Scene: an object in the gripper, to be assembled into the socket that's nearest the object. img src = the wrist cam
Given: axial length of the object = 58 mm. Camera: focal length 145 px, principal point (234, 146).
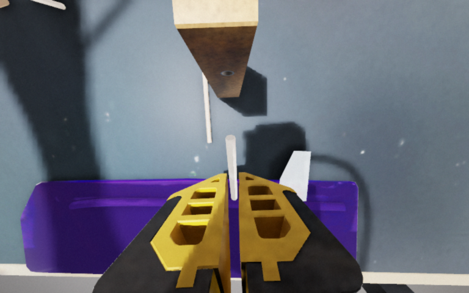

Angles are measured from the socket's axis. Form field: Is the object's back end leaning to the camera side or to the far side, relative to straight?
The back end leans 32° to the far side.
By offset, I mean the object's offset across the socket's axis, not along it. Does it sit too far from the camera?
No.
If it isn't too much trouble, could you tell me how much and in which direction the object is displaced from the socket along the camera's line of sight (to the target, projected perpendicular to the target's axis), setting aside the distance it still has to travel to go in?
5.3 mm toward the camera
